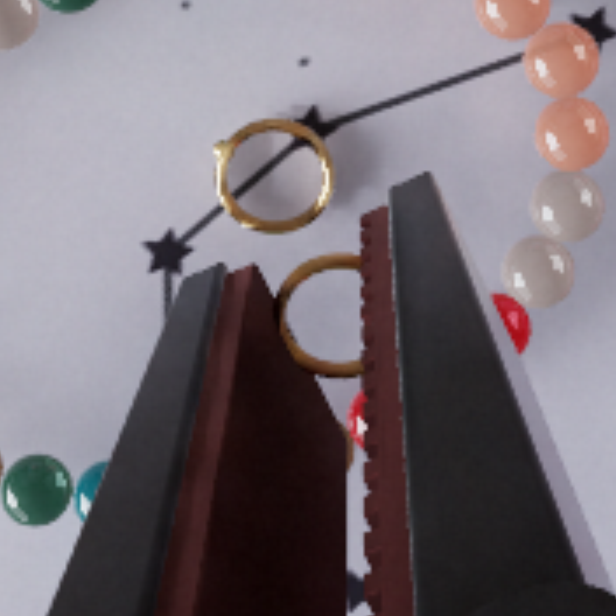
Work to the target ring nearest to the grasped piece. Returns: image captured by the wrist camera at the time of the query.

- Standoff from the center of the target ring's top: 17.4 mm
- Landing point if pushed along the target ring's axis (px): (343, 241)
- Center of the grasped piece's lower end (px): (342, 307)
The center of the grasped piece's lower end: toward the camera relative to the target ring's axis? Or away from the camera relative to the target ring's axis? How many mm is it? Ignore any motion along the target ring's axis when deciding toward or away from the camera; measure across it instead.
6.4 mm away
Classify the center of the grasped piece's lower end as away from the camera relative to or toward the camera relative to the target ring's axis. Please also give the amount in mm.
6.4 mm away
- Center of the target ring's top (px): (270, 178)
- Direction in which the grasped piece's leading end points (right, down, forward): [-0.04, -0.30, 0.95]
